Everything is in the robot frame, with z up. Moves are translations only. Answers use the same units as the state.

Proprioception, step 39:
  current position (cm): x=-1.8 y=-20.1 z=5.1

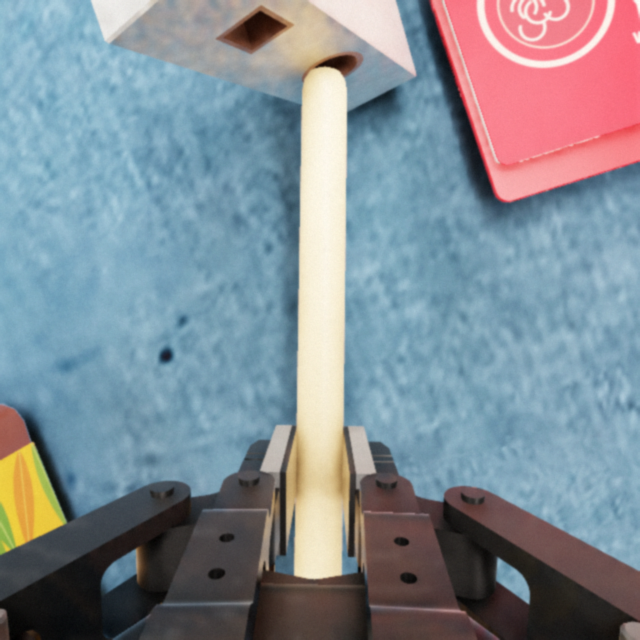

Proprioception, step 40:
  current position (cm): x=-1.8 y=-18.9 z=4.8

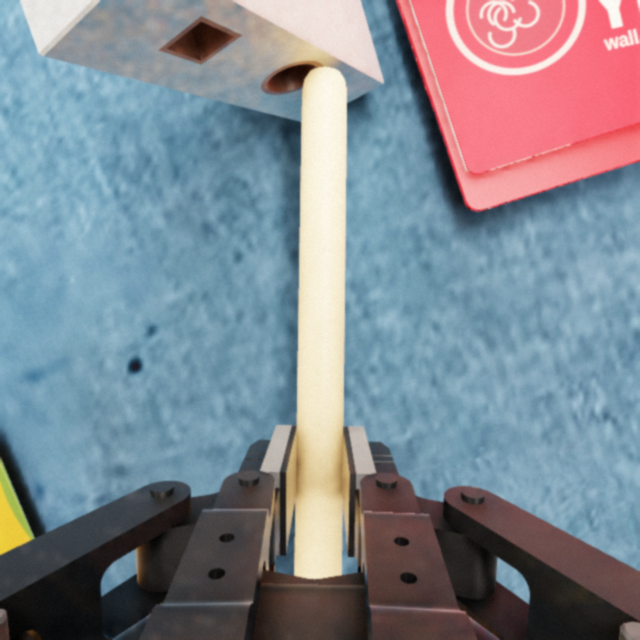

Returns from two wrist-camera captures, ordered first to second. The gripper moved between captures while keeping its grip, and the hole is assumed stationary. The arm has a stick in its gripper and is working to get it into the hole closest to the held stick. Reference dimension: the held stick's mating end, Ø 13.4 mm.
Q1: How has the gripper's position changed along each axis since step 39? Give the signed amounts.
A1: x=0.0 y=1.2 z=-0.3
